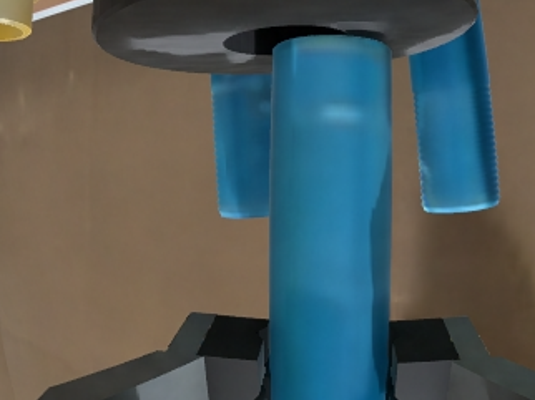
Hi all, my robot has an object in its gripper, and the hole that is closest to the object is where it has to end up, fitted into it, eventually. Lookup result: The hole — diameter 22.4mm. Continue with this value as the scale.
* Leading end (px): [332, 49]
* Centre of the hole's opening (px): [286, 42]
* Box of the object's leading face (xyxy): [273, 34, 391, 61]
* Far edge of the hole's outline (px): [289, 54]
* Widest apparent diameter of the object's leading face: 118 px
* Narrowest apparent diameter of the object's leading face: 27 px
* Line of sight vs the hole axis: 77 deg
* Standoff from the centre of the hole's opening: 1.4 mm
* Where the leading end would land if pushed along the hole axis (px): [331, 42]
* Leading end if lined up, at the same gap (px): [286, 49]
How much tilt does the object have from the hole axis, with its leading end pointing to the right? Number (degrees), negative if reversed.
5
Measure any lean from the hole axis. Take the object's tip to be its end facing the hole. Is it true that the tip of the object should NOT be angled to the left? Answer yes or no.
no
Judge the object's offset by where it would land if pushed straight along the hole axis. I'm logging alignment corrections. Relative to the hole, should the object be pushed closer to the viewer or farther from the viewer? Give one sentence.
It should be pushed closer to the viewer.
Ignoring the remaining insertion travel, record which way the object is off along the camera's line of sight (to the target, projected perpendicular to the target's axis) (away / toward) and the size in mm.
Away, 2.5 mm
